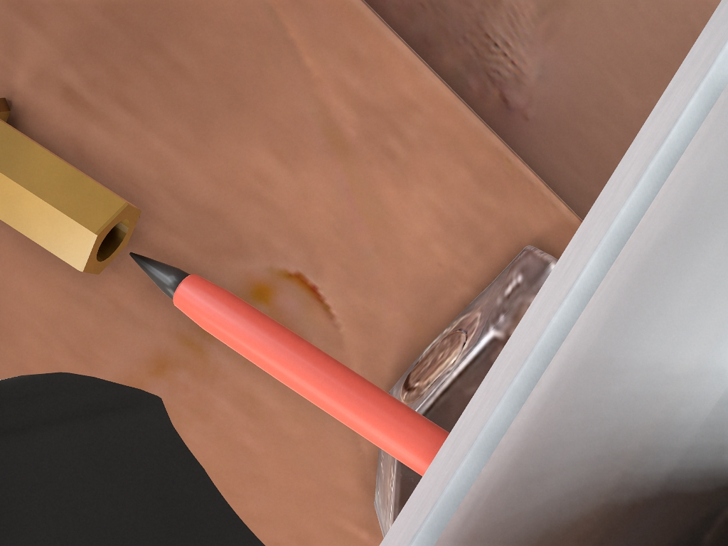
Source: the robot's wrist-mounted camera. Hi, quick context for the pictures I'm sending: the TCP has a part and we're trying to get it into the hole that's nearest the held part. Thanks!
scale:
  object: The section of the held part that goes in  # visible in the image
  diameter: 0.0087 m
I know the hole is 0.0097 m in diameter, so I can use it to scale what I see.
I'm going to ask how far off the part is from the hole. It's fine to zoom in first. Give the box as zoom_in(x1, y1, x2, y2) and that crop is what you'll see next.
zoom_in(40, 180, 260, 400)
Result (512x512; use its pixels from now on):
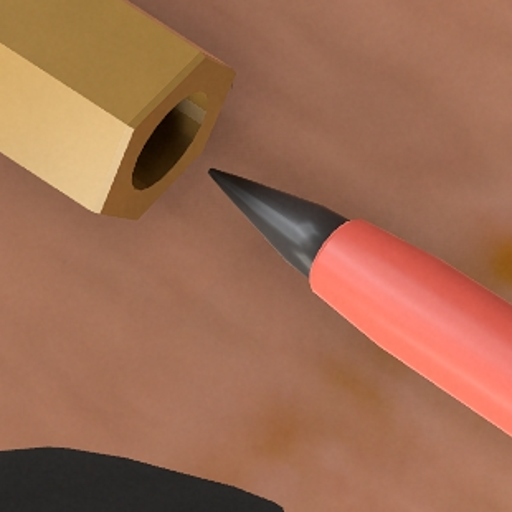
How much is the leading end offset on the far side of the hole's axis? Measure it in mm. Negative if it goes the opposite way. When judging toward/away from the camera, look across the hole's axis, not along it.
4.7
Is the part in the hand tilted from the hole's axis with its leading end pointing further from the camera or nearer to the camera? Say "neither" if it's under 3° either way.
Further
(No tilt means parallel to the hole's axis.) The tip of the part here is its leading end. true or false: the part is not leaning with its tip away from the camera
false
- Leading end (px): (210, 170)
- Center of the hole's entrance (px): (170, 141)
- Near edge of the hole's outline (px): (153, 130)
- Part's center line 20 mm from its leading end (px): (395, 292)
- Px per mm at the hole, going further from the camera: 3.9
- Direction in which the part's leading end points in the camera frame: [-0.84, -0.52, 0.19]
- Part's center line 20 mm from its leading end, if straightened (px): (404, 297)
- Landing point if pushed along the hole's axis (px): (183, 153)
